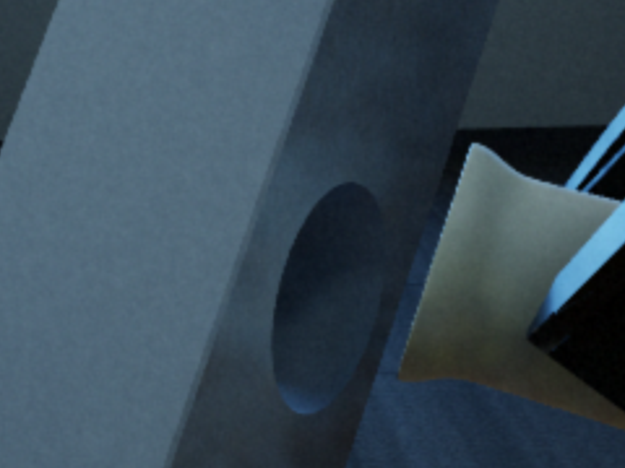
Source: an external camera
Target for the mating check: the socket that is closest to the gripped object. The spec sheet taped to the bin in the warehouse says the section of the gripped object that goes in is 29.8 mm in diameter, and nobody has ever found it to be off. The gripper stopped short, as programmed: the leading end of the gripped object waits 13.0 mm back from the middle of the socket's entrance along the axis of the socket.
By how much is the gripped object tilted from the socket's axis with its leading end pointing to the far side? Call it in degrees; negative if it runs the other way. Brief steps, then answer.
If it were straight, the gripped object would be seen about 70° from end-on
It's seen about 89° from end-on
Its rear end leans 89 - 70 = 19° to the far side, so its leading end points to the near side
Final answer: -19
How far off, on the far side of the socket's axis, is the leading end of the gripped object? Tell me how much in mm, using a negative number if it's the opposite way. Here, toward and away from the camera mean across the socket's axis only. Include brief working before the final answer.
Leading end at [433, 262], socket at [333, 299]
Gap along the axis ≈ 13.0 mm
Pushed straight in, it lands at [336, 244]
Its miss has a component of 8.3 px to the near side
Scale that way ≈ 3.3 px/mm
Offset = 8.3 / 3.3 = 2.5 mm
Final answer: -2.5
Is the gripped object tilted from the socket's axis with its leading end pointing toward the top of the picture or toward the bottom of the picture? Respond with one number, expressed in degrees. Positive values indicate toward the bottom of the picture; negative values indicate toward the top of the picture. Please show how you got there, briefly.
Leading end at [433, 262]
10 mm back along its center line: [518, 286]
If it were straight, that would be at [517, 278]
The difference has a component of 7.0 px toward the bottom of the picture
At about 8.58 px/mm, that's 7.0 / 8.58 = 0.8 mm
Its rear end leans asin(0.8 / 10) = 5° that way, so its leading end points toward the top of the picture
Final answer: -5
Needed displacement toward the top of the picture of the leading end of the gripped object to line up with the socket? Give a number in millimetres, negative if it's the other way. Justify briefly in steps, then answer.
Leading end at [433, 262], socket at [333, 299]
Gap along the axis ≈ 13.0 mm
Pushed straight in, it lands at [336, 244]
Its miss has a component of 55.3 px toward the top of the picture
Scale that way ≈ 7.67 px/mm
Offset = 55.3 / 7.67 = 7.2 mm
Final answer: -7.2
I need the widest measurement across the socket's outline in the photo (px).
237 px
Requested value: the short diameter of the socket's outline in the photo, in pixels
101 px
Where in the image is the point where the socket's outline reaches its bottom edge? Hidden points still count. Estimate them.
[307, 414]
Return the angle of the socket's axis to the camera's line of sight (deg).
65°
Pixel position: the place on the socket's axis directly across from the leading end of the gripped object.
[427, 321]
